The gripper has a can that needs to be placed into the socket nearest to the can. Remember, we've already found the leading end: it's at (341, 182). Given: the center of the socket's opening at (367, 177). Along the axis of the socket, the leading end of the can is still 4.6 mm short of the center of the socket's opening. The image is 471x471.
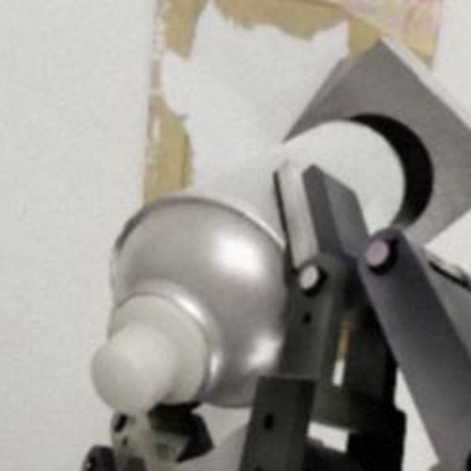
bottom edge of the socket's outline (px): (364, 237)
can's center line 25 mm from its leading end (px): (328, 195)
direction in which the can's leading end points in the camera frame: [0.38, -0.27, 0.88]
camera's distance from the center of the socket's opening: 27.1 cm
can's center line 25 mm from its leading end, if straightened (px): (326, 193)
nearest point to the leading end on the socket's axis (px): (365, 179)
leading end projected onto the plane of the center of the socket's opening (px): (344, 181)

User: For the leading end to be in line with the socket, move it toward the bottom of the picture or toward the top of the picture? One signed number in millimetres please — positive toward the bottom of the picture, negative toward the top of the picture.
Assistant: -3

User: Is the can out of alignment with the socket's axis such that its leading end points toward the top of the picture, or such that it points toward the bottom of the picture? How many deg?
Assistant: 2° up

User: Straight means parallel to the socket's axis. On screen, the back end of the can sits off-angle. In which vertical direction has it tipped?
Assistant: Down
